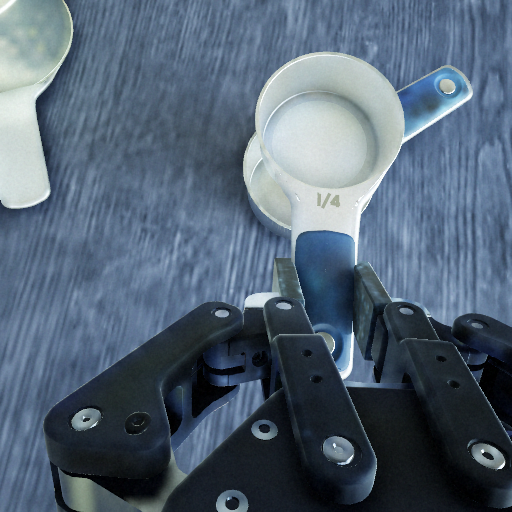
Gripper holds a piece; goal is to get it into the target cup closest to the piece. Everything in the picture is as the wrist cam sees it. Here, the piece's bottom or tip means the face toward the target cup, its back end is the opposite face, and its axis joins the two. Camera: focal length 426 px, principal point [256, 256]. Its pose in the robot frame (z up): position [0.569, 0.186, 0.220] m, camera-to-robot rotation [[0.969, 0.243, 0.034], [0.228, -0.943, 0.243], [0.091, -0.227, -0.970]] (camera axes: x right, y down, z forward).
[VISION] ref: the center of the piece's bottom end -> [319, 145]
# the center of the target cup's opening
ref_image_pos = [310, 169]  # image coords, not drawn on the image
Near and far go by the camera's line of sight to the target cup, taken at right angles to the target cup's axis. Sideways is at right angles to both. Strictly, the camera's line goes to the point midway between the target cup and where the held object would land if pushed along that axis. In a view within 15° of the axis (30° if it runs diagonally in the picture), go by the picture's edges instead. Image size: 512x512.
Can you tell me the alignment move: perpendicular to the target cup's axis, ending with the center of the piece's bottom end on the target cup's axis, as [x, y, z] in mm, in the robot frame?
[0.0, -5.2, 0.0]
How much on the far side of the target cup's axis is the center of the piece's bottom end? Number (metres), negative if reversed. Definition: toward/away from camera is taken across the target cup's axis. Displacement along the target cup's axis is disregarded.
+0.0050
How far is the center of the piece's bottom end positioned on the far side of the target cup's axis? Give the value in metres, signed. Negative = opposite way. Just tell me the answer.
+0.0050
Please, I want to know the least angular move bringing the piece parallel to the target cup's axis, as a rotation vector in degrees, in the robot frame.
[-5, 2, 0]
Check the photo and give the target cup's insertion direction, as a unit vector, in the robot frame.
[0.00, 0.00, -1.00]
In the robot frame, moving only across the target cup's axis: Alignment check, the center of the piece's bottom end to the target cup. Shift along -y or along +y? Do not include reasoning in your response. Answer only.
-y
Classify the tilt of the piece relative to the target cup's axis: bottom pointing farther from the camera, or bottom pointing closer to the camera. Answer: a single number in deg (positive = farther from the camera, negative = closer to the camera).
+5
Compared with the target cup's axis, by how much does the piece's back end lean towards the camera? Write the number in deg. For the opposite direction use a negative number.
+5
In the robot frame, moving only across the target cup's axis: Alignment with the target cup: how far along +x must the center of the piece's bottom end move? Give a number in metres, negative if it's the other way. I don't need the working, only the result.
0.0000
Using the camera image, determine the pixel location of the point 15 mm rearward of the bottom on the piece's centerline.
[325, 130]
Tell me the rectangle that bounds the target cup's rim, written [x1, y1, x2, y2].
[247, 111, 372, 230]
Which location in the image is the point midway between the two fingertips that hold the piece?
[319, 282]
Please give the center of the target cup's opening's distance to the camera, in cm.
21.5 cm
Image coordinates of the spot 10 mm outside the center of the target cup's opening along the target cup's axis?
[315, 159]
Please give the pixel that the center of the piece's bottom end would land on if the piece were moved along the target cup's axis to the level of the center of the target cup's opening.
[312, 159]
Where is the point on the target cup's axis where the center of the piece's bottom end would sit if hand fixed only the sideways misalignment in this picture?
[317, 155]
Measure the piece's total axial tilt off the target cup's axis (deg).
5
